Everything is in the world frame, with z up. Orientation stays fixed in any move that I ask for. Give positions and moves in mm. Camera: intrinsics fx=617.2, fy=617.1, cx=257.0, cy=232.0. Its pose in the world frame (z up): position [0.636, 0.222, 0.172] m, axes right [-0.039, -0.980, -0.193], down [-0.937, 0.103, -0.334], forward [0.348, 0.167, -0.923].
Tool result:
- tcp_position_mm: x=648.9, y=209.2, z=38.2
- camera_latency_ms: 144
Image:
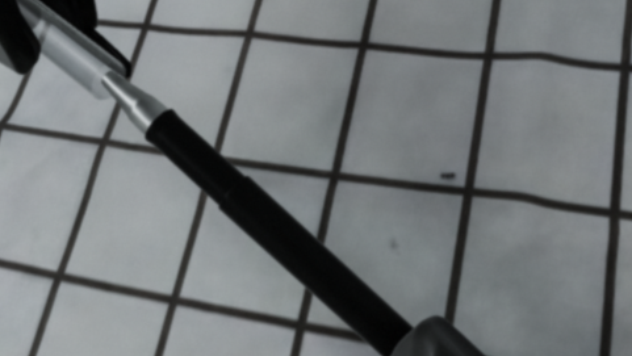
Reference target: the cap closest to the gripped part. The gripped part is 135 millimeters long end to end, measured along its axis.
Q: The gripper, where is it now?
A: x=648.9, y=209.2, z=38.2
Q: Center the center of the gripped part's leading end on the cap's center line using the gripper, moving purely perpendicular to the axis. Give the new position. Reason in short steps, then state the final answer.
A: Now at x=648.9, y=209.2, z=38.2
Move by x=0.5, y=-0.5, z=-6.1
x: 648.9 + 0.5 = 649.4
y: 209.2 - 0.5 = 208.7
z: 38.2 - 6.1 = 32.1
Final answer: x=649.4, y=208.7, z=32.1
